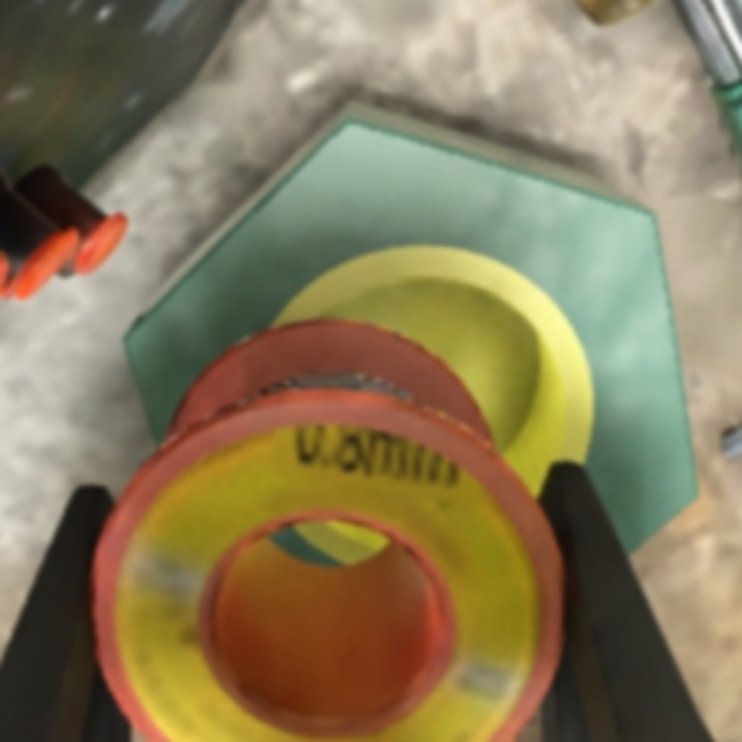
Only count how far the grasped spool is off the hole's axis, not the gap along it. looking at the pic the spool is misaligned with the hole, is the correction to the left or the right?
to the right

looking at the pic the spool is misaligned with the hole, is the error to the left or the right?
to the left

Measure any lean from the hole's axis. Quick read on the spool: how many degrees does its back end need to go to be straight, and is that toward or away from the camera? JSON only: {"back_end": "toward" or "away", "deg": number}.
{"back_end": "away", "deg": 6}

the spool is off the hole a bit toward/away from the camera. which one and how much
toward, 1.8 mm

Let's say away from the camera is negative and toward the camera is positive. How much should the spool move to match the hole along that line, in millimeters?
-1.8 mm

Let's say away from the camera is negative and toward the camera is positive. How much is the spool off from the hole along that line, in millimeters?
+1.8 mm
